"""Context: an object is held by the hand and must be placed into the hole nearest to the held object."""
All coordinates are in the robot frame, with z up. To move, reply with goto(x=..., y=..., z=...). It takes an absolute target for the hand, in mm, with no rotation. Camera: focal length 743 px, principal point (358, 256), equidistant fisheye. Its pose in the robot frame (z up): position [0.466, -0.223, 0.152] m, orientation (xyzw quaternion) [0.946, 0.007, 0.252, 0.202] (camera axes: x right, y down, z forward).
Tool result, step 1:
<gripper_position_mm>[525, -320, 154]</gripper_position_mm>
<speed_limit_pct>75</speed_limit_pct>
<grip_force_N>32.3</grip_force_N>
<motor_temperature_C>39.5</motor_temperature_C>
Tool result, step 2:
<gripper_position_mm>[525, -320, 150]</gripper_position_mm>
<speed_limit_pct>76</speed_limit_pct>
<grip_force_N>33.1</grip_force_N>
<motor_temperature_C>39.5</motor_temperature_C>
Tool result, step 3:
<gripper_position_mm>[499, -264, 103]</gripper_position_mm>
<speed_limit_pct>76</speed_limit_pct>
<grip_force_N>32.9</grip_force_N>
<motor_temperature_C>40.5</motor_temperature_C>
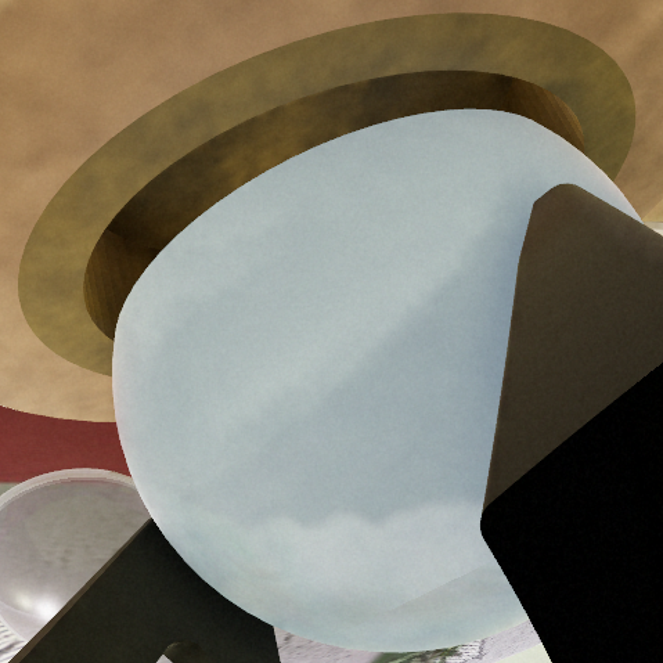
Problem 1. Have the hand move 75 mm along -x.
goto(x=424, y=-264, z=103)
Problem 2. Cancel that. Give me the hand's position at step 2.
[525, -320, 150]
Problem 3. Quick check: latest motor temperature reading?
40.5 C
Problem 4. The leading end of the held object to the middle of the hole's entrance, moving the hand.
goto(x=500, y=-262, z=100)
